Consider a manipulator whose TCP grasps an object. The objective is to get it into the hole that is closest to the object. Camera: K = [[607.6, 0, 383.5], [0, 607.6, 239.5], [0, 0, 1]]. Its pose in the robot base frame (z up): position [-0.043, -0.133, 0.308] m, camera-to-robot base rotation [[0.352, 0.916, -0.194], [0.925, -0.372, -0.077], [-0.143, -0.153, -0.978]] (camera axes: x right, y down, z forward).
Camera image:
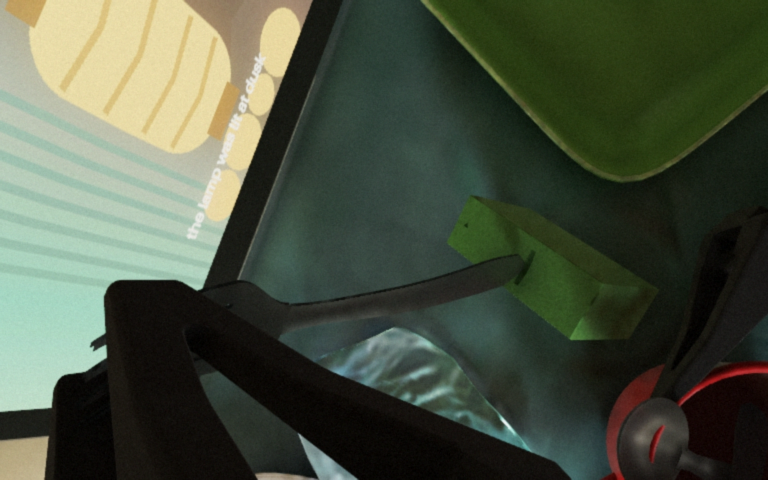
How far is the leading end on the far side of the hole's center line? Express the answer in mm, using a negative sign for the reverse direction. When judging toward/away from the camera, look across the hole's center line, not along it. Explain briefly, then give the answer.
Leading end at (521, 268), hole at (525, 268)
Gap along the axis ≈ 3.3 mm
Pushed straight in, it lands at (525, 268)
Its miss has a component of 0.6 px nearer to the camera
Scale that way ≈ 2.09 px/mm
Offset = 0.6 / 2.09 = 0.3 mm
Final answer: -0.3

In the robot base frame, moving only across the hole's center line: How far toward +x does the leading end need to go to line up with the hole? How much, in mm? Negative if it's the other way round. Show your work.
Move toward the bottom of the picture ≈ -0.2 mm, along [0.87, -0.48, -0.12]
Move further from the camera ≈ 0.3 mm, along [-0.44, -0.65, -0.61]
x: -0.2 × 0.87 + 0.3 × -0.44 = -0.3 mm
Final answer: -0.3

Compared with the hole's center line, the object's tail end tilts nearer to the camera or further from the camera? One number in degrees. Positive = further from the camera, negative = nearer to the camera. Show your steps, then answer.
Leading end at (521, 268)
50 mm back along its center line: (457, 281)
If it were straight, that would be at (437, 258)
The difference has a component of 19.6 px nearer to the camera
At about 2.21 px/mm, that's 19.6 / 2.21 = 8.9 mm
Its tail end leans asin(8.9 / 50) = 10° that way, so its leading end points further from the camera
Final answer: -10

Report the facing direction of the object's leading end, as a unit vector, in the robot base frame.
[0.01, 0.52, -0.85]

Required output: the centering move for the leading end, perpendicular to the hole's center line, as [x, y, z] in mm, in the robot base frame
[-0.3, -0.1, -0.1]

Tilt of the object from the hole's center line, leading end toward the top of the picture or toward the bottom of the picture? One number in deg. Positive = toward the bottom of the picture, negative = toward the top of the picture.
-8
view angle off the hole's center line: 34°
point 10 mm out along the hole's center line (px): (510, 266)
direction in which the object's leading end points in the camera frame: [0.61, -0.05, 0.79]
